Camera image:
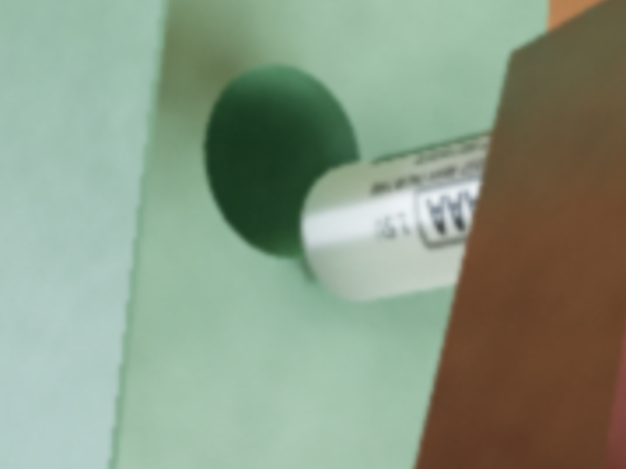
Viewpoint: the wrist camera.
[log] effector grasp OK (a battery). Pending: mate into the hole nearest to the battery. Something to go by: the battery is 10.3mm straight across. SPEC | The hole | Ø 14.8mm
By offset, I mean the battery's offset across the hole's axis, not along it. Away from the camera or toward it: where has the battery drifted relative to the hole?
Away from it
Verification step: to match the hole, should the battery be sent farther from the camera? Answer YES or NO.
NO
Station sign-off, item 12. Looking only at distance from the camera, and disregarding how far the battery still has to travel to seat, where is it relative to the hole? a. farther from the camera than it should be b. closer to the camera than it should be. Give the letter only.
a
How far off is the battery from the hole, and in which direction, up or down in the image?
6.5 mm down
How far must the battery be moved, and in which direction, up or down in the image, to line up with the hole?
6.5 mm up
